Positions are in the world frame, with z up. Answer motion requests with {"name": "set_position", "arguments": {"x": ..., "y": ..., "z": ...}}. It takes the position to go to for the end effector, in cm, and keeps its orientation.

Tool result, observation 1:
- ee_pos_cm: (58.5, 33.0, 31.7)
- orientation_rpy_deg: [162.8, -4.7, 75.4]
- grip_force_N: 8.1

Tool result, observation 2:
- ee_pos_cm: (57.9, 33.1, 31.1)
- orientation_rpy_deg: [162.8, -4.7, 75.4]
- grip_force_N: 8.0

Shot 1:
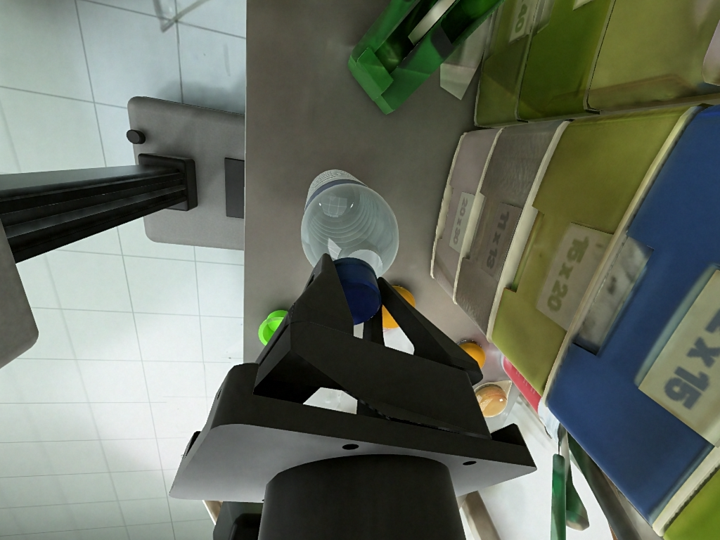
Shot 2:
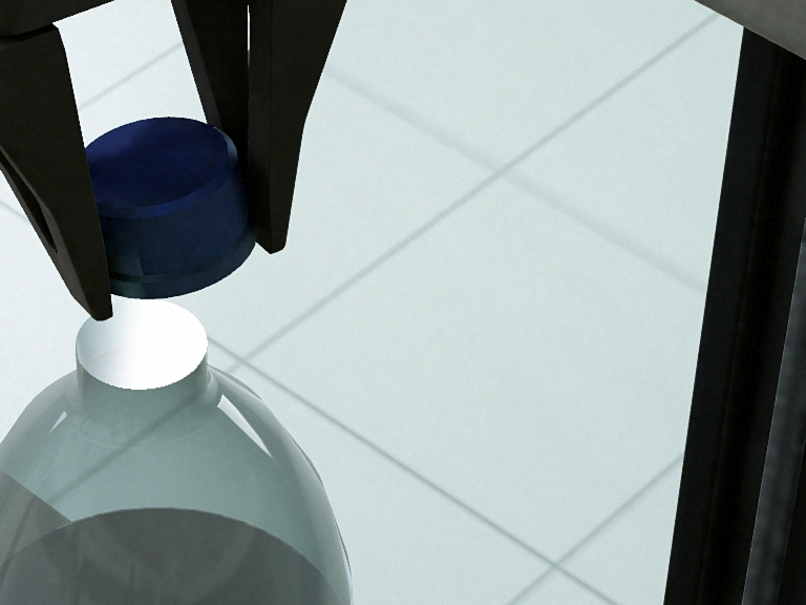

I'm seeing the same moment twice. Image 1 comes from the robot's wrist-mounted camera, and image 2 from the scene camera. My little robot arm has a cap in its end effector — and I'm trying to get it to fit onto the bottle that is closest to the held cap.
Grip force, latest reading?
8.0 N

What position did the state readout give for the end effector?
(57.9, 33.1, 31.1)

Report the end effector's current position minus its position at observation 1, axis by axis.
(-0.6, 0.1, -0.6)
